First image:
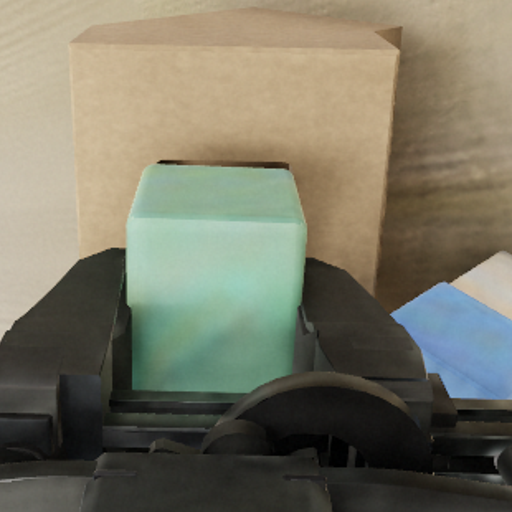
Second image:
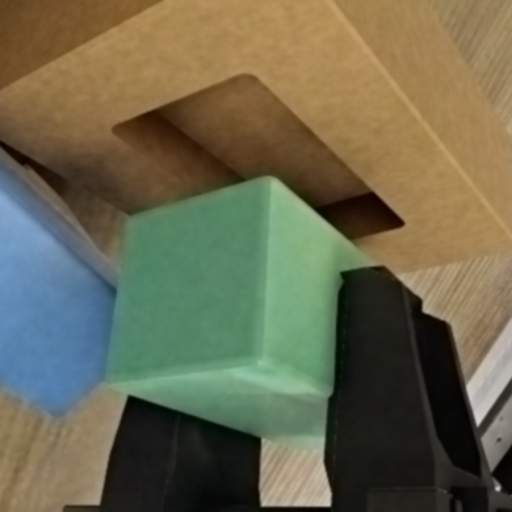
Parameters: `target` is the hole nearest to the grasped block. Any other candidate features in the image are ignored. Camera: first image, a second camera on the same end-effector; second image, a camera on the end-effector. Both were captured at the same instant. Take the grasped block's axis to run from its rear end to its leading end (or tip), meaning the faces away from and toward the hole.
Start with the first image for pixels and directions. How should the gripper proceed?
Move the grasped block 0.16 cm to the right and 0.41 cm further from the camera. Then guide it straight in.

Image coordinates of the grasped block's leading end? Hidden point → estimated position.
(213, 300)

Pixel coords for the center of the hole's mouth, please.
(221, 286)

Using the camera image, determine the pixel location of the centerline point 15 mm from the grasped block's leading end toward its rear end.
(212, 335)

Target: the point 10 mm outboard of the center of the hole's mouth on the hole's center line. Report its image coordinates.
(221, 306)

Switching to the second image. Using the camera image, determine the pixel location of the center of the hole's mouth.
(272, 182)

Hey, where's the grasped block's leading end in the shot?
(288, 260)

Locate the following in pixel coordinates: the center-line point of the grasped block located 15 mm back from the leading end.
(286, 336)

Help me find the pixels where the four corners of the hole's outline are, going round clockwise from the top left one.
(106, 129), (247, 67), (409, 225), (289, 255)

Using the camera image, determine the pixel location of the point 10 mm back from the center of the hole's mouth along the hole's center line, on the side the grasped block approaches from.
(270, 228)

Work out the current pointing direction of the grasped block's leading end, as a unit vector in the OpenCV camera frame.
[0.05, -0.92, 0.39]

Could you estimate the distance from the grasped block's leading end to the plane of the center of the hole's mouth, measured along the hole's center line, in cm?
1.54

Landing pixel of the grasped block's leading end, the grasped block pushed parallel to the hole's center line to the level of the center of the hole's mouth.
(291, 189)

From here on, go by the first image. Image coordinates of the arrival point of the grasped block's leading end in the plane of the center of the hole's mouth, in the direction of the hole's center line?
(214, 269)

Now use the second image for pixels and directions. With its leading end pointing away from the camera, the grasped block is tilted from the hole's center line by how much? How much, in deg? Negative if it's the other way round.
0.2

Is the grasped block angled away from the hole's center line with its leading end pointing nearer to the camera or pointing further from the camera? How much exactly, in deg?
0.2° further
